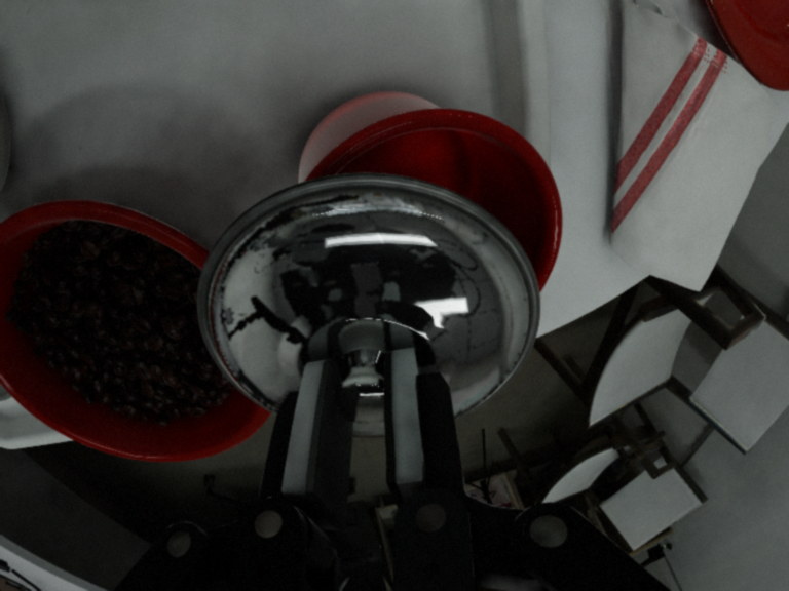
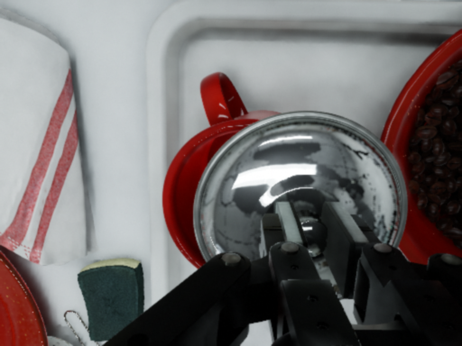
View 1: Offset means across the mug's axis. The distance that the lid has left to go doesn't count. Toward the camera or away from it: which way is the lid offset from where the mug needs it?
Away

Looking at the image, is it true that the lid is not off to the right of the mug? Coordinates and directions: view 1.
Yes

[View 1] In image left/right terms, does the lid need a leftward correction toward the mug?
No

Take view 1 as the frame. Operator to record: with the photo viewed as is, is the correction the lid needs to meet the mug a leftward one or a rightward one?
Rightward

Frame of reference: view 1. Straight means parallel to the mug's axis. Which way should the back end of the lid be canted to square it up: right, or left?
It should be canted right.
